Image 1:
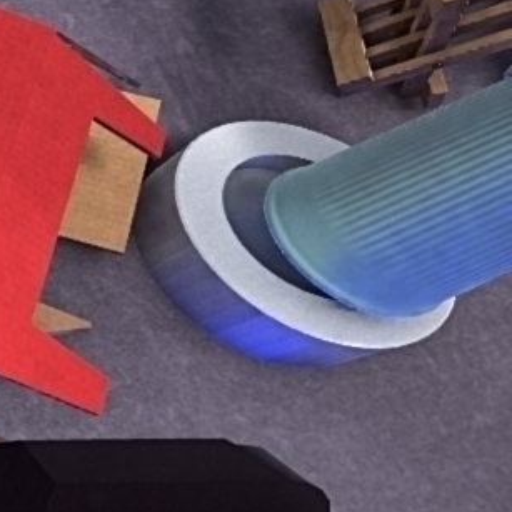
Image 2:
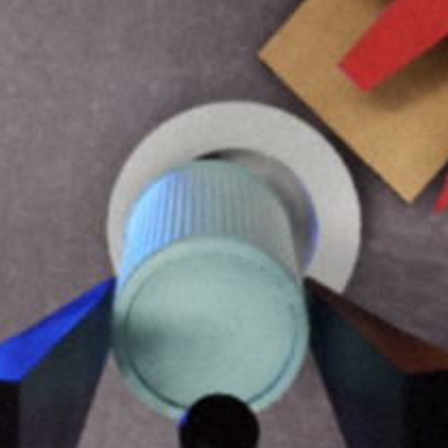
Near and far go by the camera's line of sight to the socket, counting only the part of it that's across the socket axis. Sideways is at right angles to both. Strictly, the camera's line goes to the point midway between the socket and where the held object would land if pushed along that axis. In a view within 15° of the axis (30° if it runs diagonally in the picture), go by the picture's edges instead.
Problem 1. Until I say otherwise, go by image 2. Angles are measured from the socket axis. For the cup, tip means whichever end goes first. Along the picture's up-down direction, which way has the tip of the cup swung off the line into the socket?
Upward

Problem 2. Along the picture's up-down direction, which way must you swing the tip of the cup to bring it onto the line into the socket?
Downward

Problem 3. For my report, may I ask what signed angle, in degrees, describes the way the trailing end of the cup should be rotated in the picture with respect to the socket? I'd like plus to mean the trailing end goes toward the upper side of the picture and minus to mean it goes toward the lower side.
+4°

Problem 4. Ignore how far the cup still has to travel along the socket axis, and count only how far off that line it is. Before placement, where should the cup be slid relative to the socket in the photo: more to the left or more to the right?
It should be slid more to the right.

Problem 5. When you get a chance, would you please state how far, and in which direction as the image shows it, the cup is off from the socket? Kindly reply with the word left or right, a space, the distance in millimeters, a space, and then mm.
left 14 mm

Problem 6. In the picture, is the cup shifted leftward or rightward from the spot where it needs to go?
It's shifted leftward.

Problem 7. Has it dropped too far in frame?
Yes

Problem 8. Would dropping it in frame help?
No

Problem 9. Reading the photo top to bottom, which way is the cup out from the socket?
Toward the bottom
